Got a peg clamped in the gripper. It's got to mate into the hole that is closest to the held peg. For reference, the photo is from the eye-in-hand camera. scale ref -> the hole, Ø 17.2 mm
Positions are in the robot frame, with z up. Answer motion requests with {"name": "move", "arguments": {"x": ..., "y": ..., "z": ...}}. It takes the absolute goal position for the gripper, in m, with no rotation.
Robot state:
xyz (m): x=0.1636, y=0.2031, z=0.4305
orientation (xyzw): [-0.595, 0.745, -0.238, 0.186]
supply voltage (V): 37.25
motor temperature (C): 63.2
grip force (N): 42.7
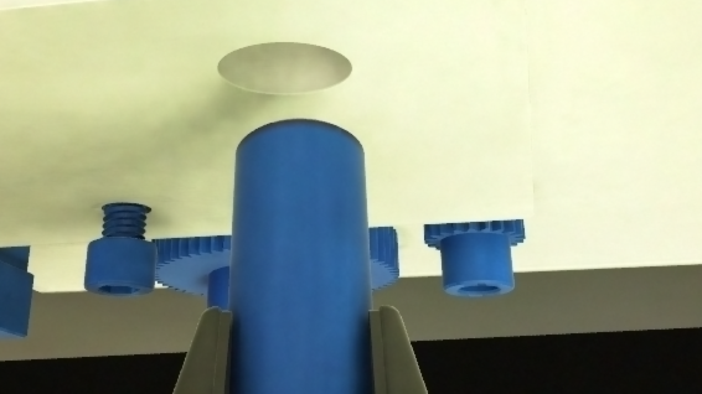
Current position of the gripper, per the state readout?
x=0.1636, y=0.2031, z=0.4305
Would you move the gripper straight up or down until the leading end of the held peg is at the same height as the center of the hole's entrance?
{"name": "move", "arguments": {"x": 0.1636, "y": 0.2031, "z": 0.4184}}
